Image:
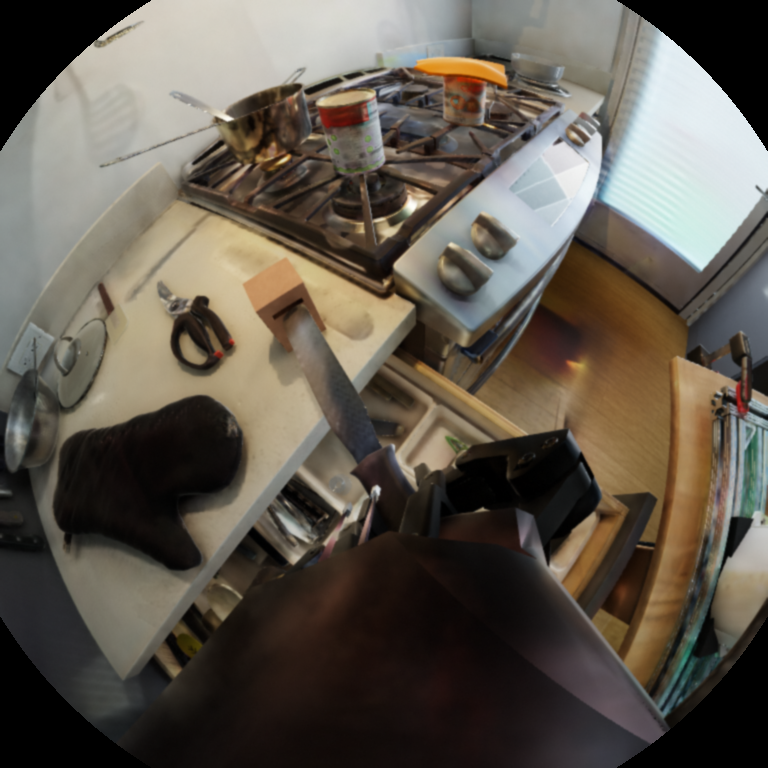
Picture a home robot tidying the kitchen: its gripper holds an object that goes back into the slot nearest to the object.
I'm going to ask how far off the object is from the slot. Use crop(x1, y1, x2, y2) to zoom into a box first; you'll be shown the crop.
crop(230, 280, 340, 390)
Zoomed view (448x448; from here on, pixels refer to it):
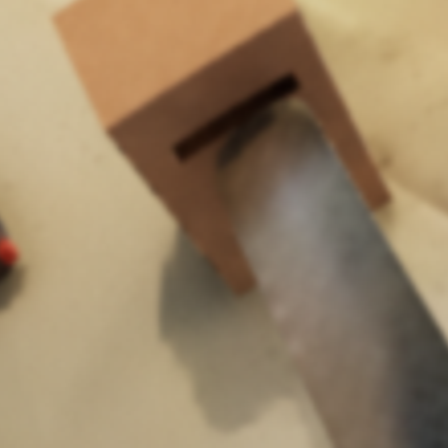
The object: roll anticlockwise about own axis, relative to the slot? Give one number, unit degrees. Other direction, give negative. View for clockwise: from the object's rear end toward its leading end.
13
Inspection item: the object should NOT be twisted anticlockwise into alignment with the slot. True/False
True
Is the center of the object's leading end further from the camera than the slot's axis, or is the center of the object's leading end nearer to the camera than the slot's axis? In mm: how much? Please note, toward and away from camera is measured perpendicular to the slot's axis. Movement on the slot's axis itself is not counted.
1.6 mm further
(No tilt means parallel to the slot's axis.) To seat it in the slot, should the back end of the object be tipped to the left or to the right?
right
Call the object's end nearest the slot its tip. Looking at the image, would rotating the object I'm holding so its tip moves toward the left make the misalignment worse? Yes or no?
No
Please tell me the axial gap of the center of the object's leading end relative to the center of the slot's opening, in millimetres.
1.7
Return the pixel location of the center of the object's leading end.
(247, 121)
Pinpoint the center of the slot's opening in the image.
(235, 116)
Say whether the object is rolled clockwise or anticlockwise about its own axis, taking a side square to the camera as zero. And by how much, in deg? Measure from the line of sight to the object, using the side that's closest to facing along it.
16° anticlockwise
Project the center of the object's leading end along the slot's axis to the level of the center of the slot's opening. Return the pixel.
(244, 116)
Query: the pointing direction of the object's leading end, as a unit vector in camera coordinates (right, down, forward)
[-0.49, -0.71, 0.51]
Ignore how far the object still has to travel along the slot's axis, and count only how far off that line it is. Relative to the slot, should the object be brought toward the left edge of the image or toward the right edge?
It should be brought toward the left edge.
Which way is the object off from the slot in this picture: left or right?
right
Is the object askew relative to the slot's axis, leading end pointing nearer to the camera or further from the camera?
Further
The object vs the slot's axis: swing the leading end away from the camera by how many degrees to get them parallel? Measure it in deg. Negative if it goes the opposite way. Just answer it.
-10
